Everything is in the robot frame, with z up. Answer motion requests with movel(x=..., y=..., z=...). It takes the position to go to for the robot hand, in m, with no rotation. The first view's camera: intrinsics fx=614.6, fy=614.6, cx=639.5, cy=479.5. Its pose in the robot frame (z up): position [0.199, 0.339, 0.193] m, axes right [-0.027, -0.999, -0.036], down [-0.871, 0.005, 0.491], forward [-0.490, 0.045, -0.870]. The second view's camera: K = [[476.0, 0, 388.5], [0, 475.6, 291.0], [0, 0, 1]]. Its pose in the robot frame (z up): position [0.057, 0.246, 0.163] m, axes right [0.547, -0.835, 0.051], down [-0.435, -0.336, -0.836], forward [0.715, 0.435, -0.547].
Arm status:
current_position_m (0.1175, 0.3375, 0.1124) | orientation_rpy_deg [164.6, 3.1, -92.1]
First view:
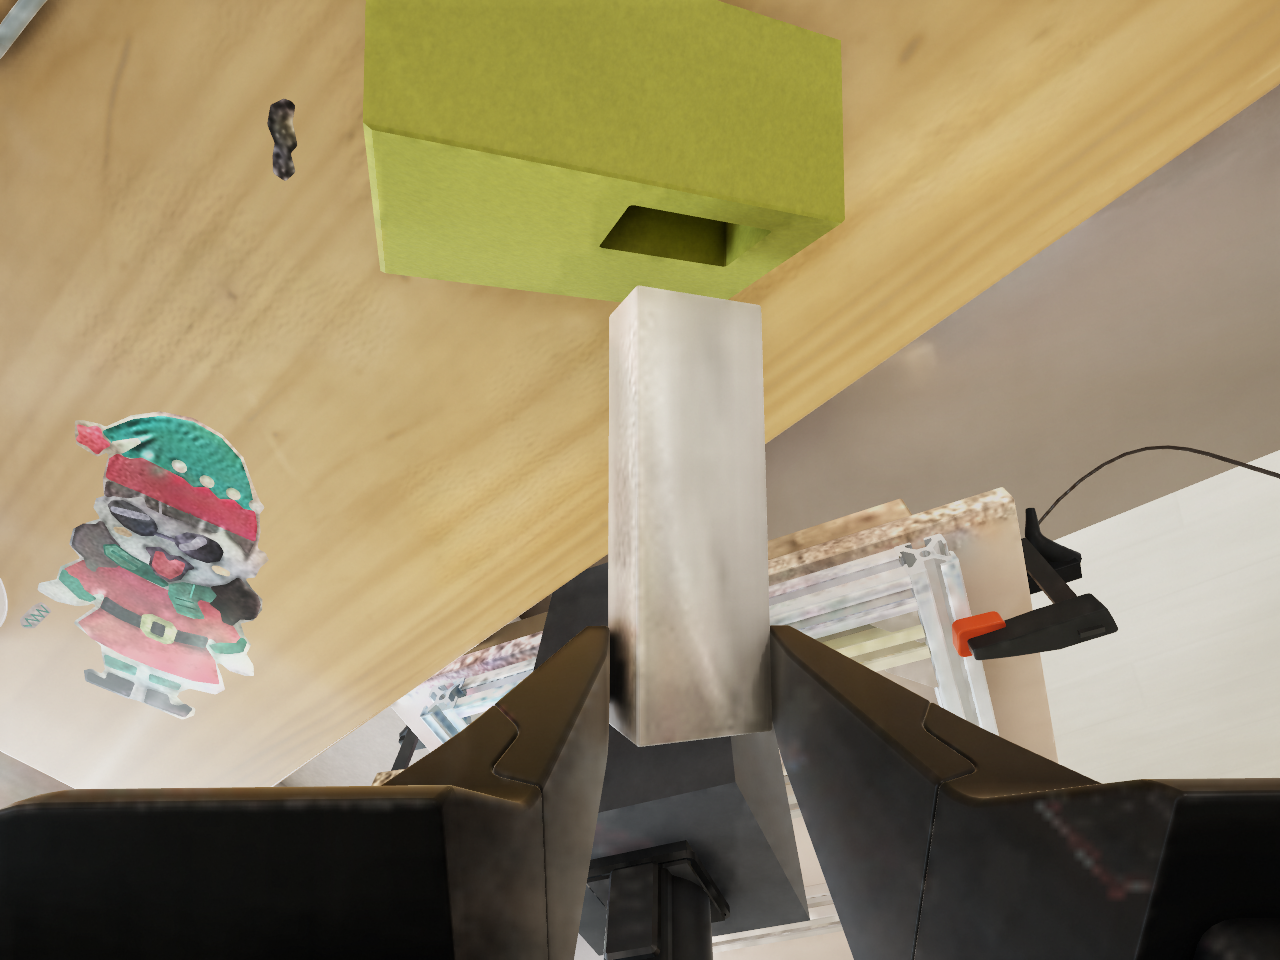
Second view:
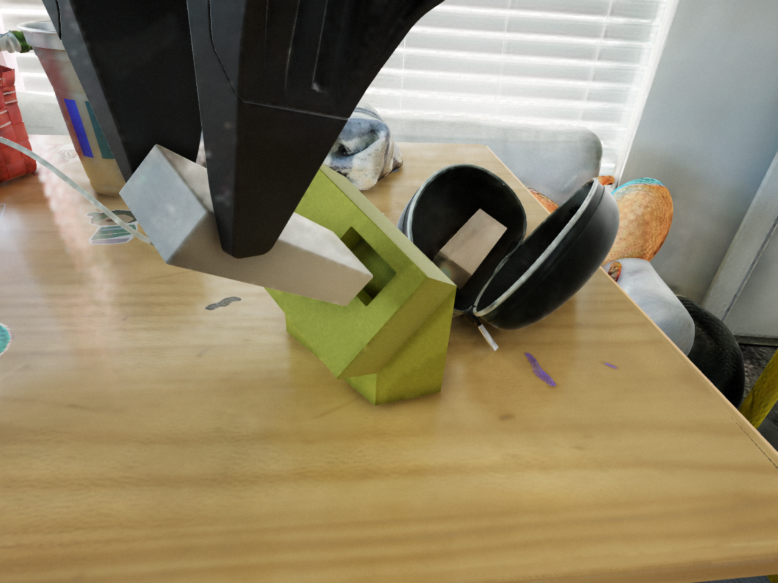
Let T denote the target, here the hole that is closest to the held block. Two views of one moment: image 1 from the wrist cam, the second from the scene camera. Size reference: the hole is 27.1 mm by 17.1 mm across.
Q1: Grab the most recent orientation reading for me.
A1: [164.6, 3.1, -92.1]

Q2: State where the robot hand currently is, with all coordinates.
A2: (0.1175, 0.3375, 0.1124)
